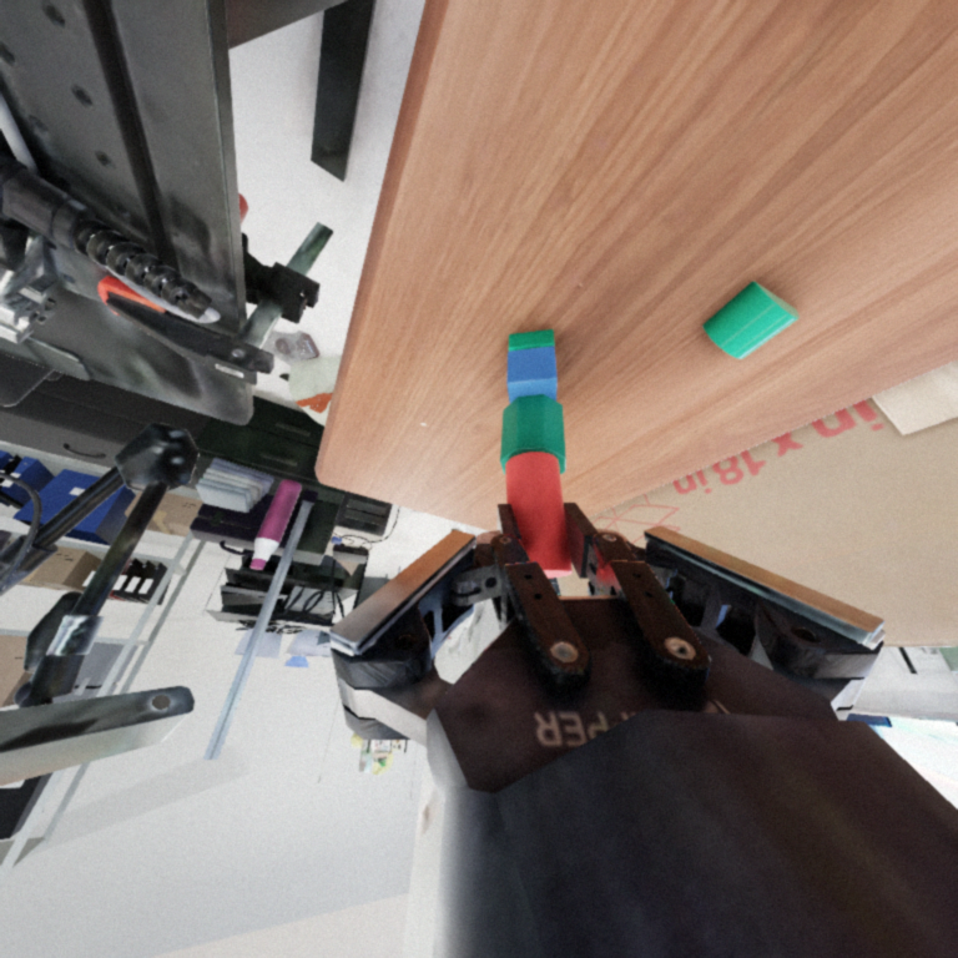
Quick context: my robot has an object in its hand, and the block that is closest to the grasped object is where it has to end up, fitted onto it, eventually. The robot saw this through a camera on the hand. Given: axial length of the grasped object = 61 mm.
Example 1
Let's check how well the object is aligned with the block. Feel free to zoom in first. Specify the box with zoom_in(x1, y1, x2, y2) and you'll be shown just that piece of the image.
zoom_in(430, 400, 640, 610)
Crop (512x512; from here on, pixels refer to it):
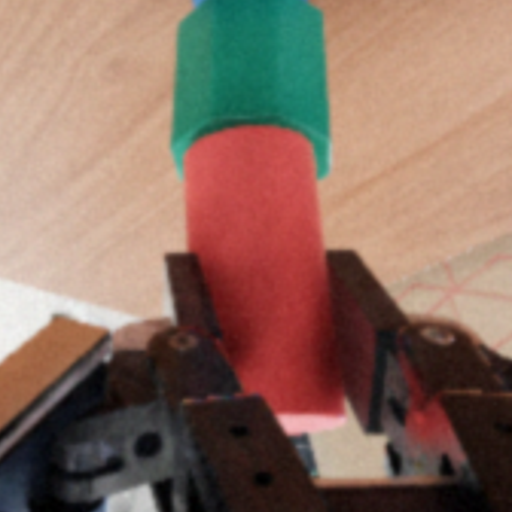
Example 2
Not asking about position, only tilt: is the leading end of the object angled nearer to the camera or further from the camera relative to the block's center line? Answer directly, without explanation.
Nearer
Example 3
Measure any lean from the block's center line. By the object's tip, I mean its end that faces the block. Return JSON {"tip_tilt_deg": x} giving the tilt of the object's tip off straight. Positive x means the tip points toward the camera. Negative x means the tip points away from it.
{"tip_tilt_deg": 7.0}
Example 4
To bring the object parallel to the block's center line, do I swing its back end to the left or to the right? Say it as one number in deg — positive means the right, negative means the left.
-3.4
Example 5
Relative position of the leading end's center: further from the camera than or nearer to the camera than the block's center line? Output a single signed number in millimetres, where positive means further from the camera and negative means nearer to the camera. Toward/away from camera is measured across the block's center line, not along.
-8
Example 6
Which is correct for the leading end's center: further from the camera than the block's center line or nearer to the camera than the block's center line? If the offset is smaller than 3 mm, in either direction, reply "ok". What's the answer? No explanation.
Nearer
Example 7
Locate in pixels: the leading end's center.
[247, 155]
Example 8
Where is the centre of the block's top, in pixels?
[251, 163]
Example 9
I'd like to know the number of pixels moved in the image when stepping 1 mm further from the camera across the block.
2.2
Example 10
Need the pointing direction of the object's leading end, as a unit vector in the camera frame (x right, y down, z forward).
[-0.01, -0.91, 0.41]
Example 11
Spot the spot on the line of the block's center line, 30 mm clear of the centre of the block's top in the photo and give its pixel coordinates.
[253, 275]
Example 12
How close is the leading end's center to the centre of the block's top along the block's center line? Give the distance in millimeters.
3 mm
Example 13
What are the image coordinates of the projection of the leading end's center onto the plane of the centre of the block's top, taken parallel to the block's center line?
[247, 143]
